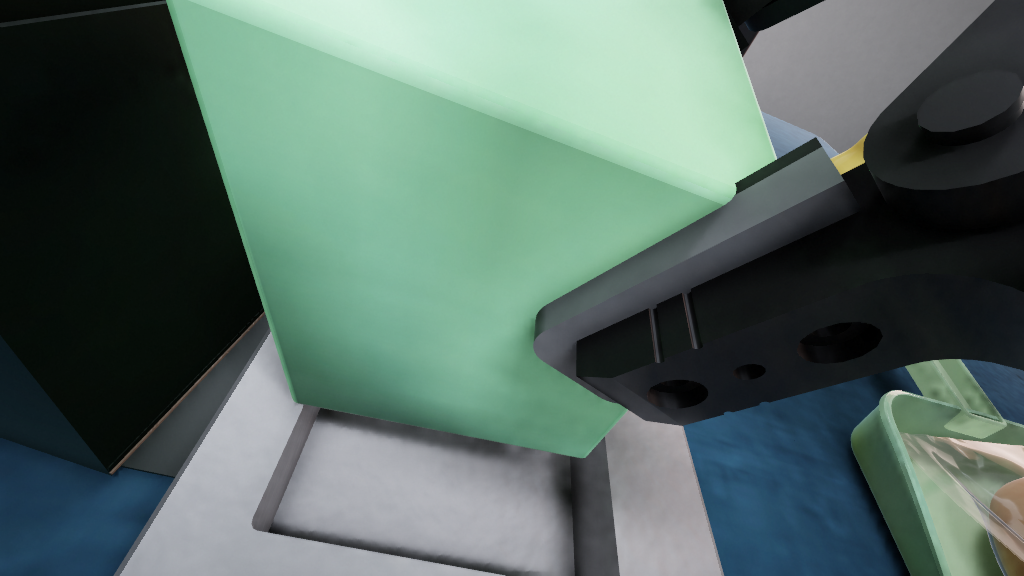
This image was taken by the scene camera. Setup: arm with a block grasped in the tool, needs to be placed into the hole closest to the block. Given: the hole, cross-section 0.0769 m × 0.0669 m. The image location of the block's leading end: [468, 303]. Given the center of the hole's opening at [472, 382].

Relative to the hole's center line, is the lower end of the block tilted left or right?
right
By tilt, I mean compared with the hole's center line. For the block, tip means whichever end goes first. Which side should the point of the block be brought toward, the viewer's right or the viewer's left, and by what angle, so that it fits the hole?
The viewer's left, 5°
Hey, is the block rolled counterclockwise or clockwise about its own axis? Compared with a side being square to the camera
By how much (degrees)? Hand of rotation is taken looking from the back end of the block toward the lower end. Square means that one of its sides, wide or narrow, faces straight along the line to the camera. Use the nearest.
1° counterclockwise
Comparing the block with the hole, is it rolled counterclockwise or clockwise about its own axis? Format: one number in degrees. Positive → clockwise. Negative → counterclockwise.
1
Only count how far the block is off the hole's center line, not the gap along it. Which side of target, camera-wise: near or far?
Far.
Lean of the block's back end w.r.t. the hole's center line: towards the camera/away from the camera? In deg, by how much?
7° towards
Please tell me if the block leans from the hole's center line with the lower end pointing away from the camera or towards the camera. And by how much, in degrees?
7° away
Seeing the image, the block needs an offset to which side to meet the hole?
The right
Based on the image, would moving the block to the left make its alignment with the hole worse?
Yes
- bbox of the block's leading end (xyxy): [285, 195, 586, 461]
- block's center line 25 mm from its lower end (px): [485, 228]
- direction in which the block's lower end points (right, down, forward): [-0.22, 0.66, 0.71]
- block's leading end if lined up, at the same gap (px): [480, 366]
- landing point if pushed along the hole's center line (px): [461, 320]
